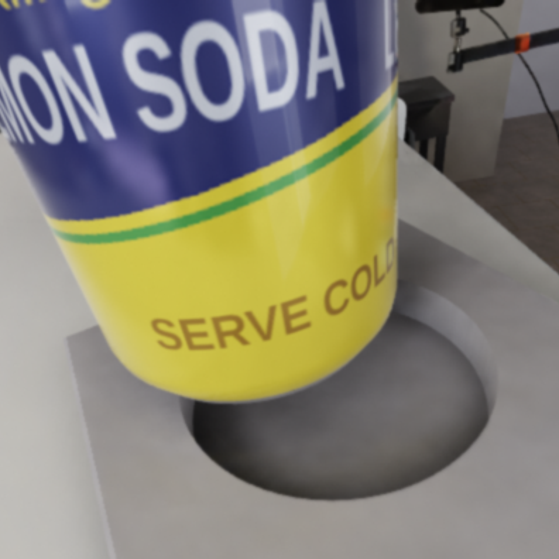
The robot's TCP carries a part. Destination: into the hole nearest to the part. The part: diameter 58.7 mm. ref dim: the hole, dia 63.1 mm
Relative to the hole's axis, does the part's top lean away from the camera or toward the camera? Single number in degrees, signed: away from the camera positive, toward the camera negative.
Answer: 3
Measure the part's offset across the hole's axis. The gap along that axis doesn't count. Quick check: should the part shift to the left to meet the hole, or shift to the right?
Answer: It should shift to the right.
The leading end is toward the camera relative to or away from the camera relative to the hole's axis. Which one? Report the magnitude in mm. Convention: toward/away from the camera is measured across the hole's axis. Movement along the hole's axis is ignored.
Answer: away, 10.3 mm
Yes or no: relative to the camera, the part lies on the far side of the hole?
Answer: Yes
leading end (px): [257, 320]
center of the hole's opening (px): [330, 357]
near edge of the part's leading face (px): [262, 406]
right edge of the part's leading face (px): [375, 301]
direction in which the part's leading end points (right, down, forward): [0.15, 0.78, 0.60]
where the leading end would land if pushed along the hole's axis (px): [261, 335]
